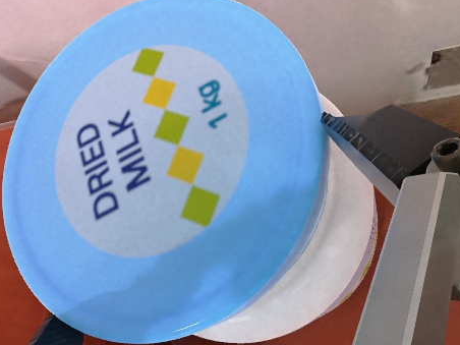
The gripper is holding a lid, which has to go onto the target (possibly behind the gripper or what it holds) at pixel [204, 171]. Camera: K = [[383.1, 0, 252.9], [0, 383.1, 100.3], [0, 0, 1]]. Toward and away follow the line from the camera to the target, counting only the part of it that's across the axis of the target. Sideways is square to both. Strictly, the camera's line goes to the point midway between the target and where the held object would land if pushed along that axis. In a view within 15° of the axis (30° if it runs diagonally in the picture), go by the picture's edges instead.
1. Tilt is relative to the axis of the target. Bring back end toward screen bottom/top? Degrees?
Toward screen top, 3°

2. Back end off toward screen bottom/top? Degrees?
Toward screen bottom, 3°

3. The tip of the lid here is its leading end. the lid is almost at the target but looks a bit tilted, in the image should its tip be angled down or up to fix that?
its tip should be angled down.

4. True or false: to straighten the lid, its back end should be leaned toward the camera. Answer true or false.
false

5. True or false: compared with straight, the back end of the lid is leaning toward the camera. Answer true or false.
true
